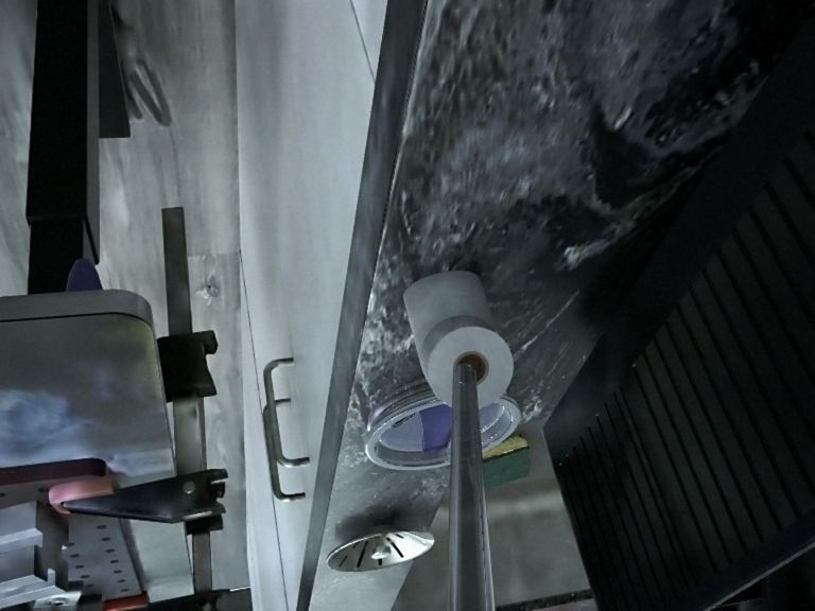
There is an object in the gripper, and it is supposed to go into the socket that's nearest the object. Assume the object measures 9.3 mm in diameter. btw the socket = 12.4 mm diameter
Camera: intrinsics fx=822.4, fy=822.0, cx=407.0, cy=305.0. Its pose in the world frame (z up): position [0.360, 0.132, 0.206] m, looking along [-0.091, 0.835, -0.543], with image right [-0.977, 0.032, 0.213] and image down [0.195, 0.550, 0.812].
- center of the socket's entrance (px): (471, 368)
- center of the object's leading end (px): (464, 374)
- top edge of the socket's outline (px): (471, 354)
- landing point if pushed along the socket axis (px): (460, 369)

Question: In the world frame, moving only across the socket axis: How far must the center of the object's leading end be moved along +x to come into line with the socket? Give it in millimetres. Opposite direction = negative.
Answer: -4.2

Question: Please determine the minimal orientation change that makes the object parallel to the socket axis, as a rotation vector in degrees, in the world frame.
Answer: [-4, -8, -7]

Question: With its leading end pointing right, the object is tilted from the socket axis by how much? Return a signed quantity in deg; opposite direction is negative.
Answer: 11

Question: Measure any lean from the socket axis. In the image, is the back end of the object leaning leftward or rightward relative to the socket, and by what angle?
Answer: Leftward, 11°

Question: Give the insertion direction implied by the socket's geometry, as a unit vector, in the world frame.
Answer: [0.00, 0.69, -0.73]

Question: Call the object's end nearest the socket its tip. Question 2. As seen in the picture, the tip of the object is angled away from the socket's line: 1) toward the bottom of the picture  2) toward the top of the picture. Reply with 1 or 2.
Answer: 1

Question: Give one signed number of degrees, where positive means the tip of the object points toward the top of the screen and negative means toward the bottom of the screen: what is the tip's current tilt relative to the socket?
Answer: -2
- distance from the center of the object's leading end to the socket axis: 4.2 mm
